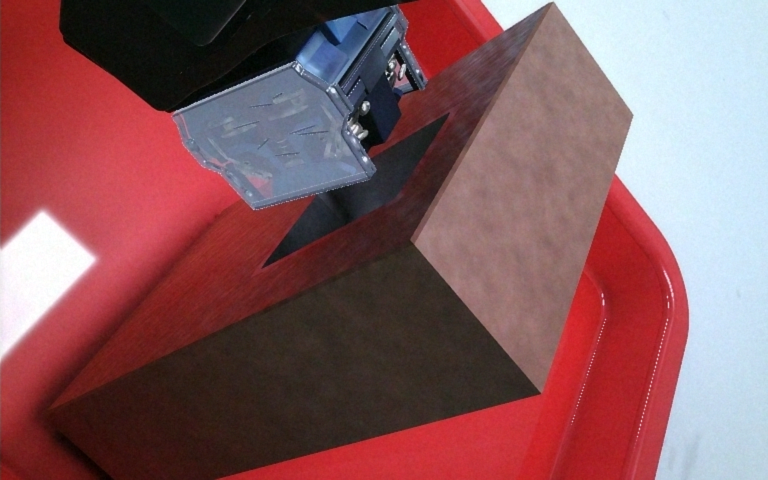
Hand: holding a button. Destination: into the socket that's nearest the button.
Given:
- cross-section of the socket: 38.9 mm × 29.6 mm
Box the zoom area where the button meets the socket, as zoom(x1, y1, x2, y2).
zoom(140, 0, 580, 440)
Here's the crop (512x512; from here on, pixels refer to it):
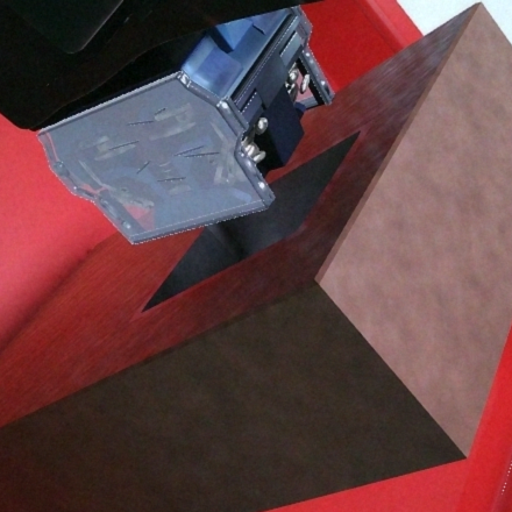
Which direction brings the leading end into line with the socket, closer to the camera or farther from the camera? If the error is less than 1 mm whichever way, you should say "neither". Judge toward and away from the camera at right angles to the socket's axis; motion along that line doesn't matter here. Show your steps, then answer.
Leading end at x=233, y=171, socket at x=249, y=223
Gap along the axis ≈ 8.6 mm
Pushed straight in, it lands at x=267, y=210
Its miss has a component of 2.8 px closer to the camera
Scale that way ≈ 1.37 px/mm
Offset = 2.8 / 1.37 = 2.0 mm
Answer: Farther
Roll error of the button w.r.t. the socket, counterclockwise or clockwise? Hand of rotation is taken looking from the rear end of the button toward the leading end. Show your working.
Across its leading end, its midline runs from x=170, y=190 to x=305, y=148
Matched to the socket, that would run from x=167, y=195 to x=308, y=144
So it's rolled about 4° clockwise
Answer: Clockwise
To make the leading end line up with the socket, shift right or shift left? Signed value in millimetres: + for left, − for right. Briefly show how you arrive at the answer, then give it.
Leading end at x=233, y=171, socket at x=249, y=223
Gap along the axis ≈ 8.6 mm
Pushed straight in, it lands at x=267, y=210
Its miss has a component of 21.9 px right
Scale that way ≈ 6.06 px/mm
Offset = 21.9 / 6.06 = 3.6 mm
Answer: +3.6
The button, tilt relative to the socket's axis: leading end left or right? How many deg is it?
Left, 3°
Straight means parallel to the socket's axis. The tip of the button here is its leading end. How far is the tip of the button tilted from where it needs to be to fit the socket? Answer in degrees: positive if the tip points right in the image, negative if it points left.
-3°
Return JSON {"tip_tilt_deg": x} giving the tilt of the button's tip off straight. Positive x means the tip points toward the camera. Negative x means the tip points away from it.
{"tip_tilt_deg": -11}
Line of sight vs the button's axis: 69°
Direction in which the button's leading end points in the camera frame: [0.53, 0.70, 0.47]
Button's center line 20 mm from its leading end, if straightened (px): x=151, y=73
